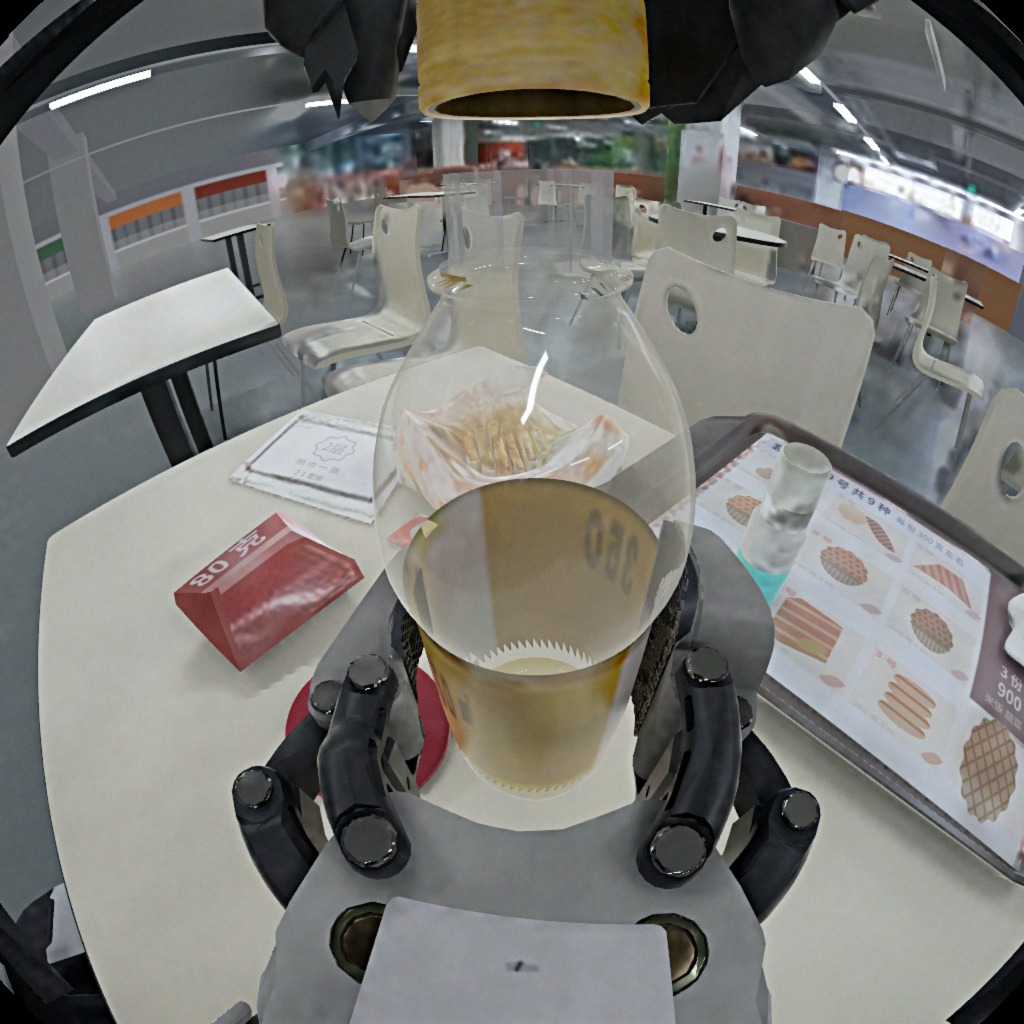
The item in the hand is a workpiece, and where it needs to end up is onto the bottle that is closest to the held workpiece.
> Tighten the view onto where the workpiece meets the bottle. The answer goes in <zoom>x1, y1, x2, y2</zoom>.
<zoom>410, 0, 740, 330</zoom>
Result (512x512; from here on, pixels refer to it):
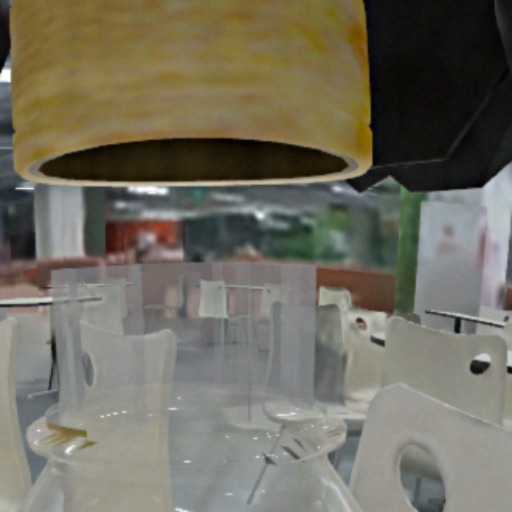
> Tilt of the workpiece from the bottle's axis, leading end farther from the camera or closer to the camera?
Closer
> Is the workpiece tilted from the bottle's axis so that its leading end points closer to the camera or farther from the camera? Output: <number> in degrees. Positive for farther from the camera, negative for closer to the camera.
-2
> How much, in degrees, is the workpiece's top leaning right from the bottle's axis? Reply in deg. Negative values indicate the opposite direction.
-1
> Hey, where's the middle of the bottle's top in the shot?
[181, 261]
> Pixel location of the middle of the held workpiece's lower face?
[193, 166]
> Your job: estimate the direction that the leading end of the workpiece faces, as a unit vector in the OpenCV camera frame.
[0.04, 0.77, 0.64]
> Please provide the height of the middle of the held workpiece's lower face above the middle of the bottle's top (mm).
8.8 mm
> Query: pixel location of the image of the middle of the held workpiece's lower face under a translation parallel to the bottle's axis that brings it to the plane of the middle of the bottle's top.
[195, 261]
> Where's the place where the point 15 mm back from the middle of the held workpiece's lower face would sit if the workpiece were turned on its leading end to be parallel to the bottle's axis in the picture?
[189, 12]
